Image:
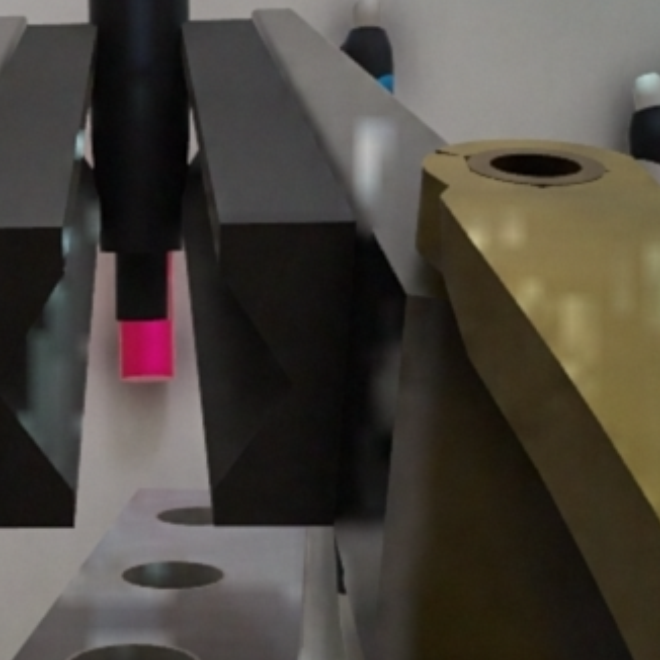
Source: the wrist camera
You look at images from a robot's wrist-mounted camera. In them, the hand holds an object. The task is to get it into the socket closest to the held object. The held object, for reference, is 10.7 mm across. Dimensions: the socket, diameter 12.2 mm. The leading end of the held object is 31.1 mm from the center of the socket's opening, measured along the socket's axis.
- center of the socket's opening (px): (172, 574)
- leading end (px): (142, 319)
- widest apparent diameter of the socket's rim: 103 px
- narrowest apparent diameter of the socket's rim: 28 px
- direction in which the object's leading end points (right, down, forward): [0.02, 0.99, 0.15]
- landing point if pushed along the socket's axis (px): (148, 592)
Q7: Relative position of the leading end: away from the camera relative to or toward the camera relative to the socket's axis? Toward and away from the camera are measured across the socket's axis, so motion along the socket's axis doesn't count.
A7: toward
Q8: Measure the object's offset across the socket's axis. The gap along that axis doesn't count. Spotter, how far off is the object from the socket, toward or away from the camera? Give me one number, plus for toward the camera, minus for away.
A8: +7 mm
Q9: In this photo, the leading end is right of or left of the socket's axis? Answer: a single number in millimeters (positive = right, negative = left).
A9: -3
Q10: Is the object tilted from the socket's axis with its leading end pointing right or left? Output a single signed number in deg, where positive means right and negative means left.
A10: -1
